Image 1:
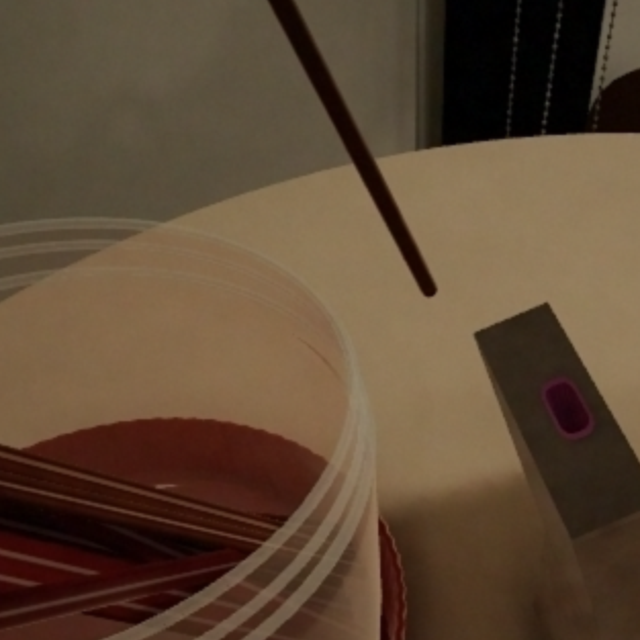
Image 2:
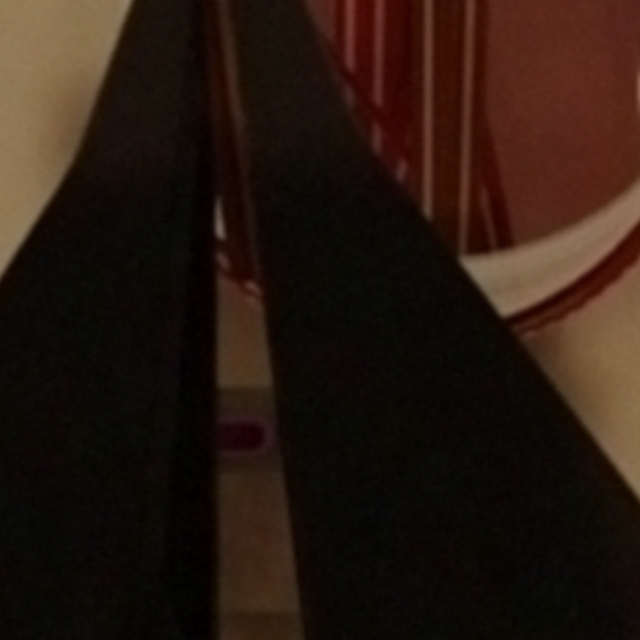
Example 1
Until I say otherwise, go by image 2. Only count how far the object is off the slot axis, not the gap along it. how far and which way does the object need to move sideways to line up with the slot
6.9 mm left
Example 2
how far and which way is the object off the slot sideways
6.9 mm right
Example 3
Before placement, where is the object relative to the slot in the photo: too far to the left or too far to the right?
It's too far to the right.
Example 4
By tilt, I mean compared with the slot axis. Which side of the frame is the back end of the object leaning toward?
Right
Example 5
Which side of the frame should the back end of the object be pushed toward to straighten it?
Left
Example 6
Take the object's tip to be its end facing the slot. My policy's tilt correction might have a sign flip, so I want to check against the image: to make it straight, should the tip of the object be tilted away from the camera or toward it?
The tip should be tilted away from the camera.
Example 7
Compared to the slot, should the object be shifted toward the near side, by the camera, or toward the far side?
Toward the near side, 8.4 mm.
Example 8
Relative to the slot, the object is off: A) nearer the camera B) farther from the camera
B
